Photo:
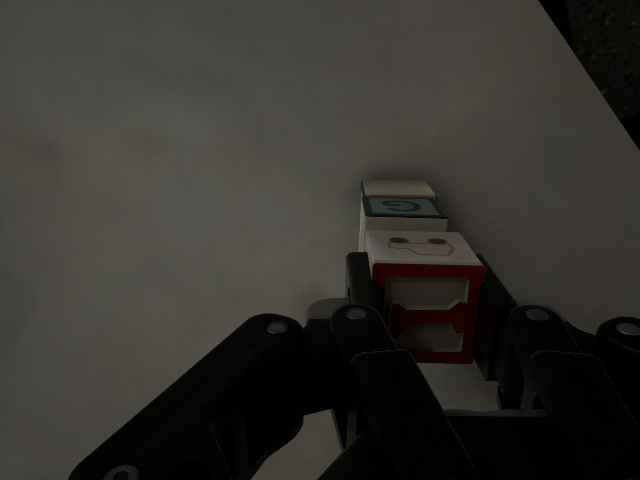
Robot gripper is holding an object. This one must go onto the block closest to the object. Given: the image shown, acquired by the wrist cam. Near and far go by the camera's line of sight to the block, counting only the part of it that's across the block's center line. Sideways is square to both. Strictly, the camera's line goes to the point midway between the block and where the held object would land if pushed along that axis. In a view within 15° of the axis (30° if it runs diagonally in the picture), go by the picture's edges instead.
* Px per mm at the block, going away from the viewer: 2.6
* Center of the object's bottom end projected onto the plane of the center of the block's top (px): (401, 252)
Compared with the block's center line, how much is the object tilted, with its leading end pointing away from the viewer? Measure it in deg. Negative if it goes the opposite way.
-1
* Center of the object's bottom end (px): (409, 274)
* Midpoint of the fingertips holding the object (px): (410, 281)
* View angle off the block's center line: 21 deg
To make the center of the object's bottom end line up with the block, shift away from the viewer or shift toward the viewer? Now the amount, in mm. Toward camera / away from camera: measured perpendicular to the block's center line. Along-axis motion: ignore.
Away, 1.7 mm
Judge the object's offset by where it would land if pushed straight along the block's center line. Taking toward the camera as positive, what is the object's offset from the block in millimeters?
1.7 mm
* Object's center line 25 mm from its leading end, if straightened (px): (421, 306)
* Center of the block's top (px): (404, 255)
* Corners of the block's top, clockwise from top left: (364, 214), (449, 217), (441, 295), (360, 292)
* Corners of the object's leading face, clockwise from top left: (365, 229), (460, 231), (451, 317), (361, 314)
